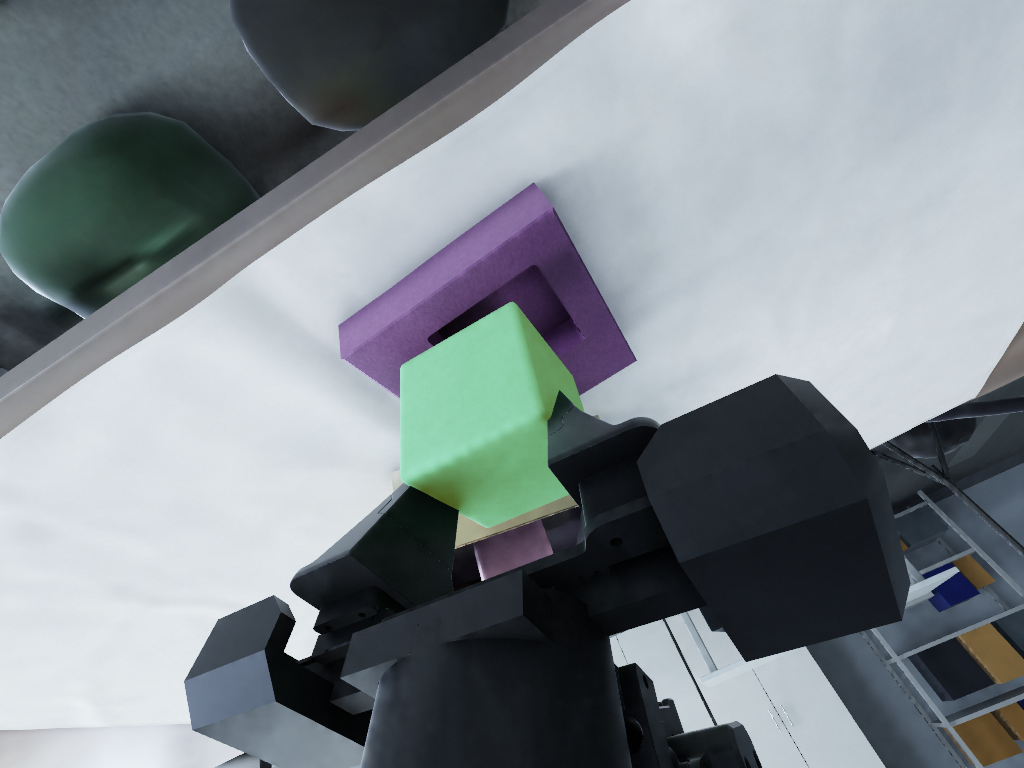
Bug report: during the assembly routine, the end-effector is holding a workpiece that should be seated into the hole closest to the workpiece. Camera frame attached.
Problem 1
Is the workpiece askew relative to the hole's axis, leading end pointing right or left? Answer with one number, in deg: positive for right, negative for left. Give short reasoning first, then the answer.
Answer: Leading end at (490, 370)
50 mm back along its center line: (506, 460)
If it were straight, that would be at (523, 455)
The difference has a component of 17.3 px left
At about 2.5 px/mm, that's 17.3 / 2.5 = 6.9 mm
Its back end leans asin(6.9 / 50) = 8° that way, so its leading end points right
=> 8
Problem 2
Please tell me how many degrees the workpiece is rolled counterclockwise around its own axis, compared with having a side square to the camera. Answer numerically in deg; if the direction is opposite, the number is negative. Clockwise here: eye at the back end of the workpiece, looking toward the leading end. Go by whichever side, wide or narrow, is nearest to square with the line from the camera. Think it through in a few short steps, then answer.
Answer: Across its leading end, its midline runs from (439, 397) to (545, 340)
Square to the camera, that would run from (428, 381) to (552, 359)
So it's rolled about 26° counterclockwise
=> 26
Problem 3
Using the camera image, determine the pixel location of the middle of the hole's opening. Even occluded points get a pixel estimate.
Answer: (511, 339)
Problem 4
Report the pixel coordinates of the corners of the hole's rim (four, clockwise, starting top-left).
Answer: (425, 339), (535, 262), (585, 339), (492, 399)
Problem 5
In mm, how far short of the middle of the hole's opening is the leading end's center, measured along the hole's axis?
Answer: 17.5 mm
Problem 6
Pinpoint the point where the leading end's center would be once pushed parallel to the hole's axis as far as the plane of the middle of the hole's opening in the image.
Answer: (481, 346)
